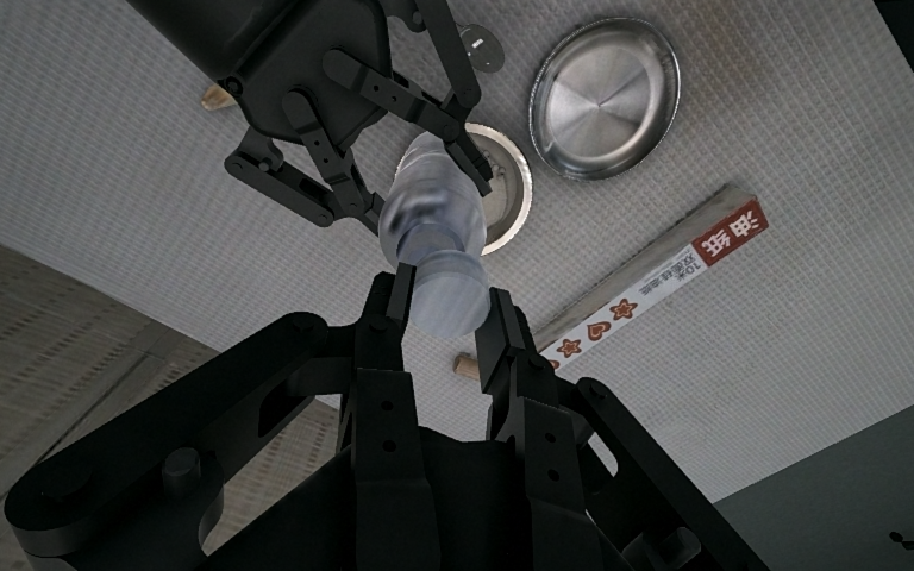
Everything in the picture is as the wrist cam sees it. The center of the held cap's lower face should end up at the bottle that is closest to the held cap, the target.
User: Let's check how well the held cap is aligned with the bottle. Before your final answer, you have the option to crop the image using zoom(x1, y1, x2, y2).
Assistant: zoom(350, 190, 530, 370)
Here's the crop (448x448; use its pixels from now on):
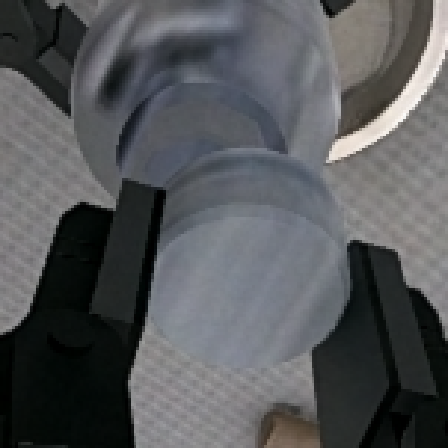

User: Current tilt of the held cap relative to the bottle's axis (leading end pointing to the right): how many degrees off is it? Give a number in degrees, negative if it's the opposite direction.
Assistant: 0

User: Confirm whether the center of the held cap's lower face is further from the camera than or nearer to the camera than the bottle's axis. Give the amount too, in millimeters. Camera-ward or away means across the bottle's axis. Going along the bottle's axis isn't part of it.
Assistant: Nearer, 1 mm

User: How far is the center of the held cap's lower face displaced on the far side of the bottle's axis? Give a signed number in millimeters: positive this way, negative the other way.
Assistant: -1

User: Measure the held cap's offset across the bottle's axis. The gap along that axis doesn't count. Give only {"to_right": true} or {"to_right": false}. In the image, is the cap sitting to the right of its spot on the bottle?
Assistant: {"to_right": true}

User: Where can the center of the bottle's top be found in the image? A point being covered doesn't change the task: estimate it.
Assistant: (198, 197)

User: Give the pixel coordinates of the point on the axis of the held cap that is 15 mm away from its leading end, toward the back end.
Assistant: (245, 290)

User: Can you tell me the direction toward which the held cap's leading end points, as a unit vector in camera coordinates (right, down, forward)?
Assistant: [0.00, -0.59, 0.81]

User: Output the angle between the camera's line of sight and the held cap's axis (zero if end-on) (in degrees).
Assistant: 36°

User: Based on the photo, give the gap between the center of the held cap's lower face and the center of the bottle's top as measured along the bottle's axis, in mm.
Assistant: 11 mm

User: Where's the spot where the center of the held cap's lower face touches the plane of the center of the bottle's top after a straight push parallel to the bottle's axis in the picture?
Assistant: (247, 196)

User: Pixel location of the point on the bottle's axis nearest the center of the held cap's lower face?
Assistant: (195, 231)

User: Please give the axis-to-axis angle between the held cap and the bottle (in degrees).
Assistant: 4°
